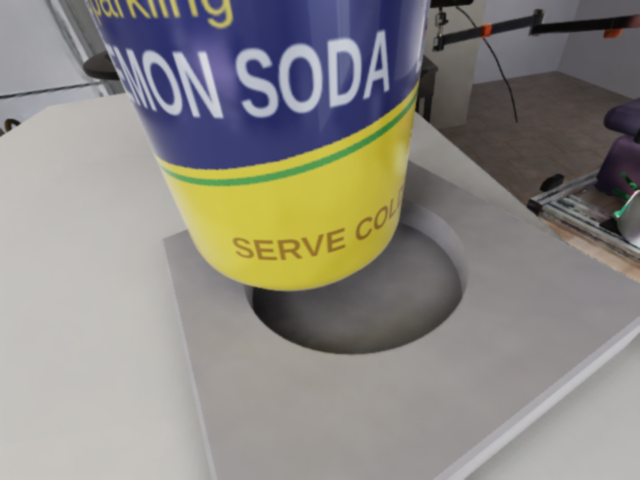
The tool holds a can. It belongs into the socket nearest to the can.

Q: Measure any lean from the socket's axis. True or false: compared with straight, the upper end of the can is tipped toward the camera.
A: True
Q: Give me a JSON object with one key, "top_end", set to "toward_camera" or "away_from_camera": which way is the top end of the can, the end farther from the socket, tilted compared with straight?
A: {"top_end": "toward_camera"}
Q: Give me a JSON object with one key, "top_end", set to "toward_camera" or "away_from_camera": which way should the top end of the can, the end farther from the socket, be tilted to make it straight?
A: {"top_end": "away_from_camera"}
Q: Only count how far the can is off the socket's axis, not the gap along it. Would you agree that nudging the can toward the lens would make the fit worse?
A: No
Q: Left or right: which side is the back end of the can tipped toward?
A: Right
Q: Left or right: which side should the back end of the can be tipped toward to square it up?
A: Left
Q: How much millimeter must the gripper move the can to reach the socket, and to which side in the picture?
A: 14.1 mm to the right
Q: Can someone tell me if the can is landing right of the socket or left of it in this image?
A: It's landing left of it.
